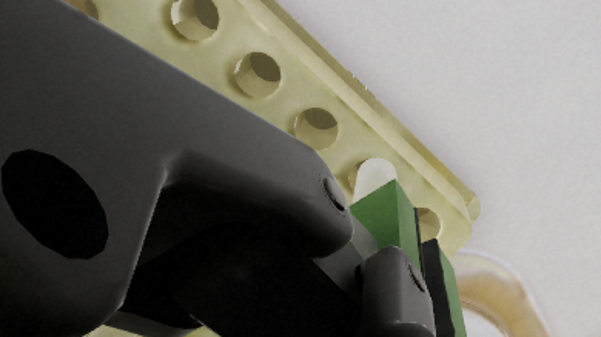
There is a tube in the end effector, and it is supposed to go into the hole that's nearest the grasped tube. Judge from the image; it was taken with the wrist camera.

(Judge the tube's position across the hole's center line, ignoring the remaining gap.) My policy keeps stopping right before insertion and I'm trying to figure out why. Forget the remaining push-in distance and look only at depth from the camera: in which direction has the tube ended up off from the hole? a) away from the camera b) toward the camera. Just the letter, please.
b

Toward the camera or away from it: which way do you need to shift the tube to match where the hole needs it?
Away

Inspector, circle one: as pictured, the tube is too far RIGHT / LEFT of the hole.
Right

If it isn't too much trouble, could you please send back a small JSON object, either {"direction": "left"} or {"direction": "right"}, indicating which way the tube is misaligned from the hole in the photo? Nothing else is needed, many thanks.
{"direction": "right"}
